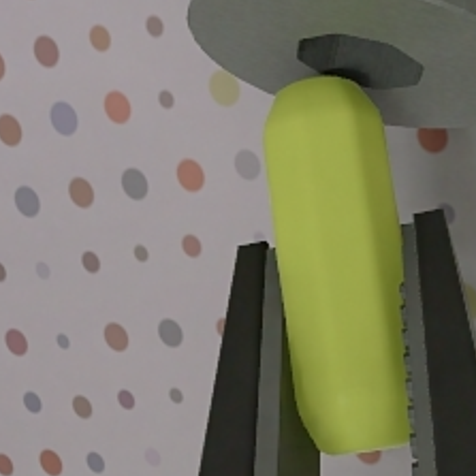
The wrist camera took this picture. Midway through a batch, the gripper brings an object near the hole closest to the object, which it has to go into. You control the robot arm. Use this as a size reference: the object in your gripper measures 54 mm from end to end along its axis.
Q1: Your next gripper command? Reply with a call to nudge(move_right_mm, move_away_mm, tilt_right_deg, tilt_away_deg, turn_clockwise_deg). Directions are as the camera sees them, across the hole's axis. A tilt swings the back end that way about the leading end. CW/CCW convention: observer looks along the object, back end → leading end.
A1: nudge(5.5, -7.0, -20, 2, 0)
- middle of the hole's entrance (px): (359, 63)
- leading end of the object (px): (315, 89)
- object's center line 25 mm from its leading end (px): (338, 247)
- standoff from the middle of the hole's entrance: 3 mm
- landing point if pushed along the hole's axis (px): (319, 71)
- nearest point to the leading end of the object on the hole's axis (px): (355, 81)
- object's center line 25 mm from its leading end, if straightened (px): (280, 245)
